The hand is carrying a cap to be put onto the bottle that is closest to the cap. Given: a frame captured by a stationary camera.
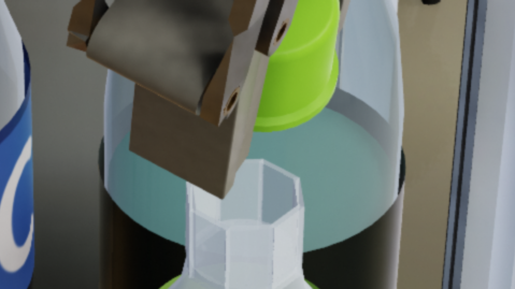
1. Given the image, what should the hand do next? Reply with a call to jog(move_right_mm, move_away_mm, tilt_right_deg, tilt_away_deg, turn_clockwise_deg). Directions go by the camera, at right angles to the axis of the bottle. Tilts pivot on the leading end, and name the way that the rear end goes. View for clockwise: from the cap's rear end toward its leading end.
jog(-2.0, 6.4, -3, 17, 0)

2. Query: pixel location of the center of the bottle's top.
(245, 193)

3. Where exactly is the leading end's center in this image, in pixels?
(259, 68)

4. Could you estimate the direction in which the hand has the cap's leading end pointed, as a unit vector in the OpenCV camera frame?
[-0.05, 0.57, 0.82]

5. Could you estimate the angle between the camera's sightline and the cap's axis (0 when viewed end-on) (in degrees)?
38

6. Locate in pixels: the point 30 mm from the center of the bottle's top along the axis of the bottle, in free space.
(249, 82)

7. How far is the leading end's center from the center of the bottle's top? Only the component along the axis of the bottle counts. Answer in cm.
3.82 cm

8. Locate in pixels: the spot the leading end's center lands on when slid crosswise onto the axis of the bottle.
(250, 50)

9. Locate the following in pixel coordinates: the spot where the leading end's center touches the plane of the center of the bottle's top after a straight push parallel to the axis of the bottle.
(253, 212)
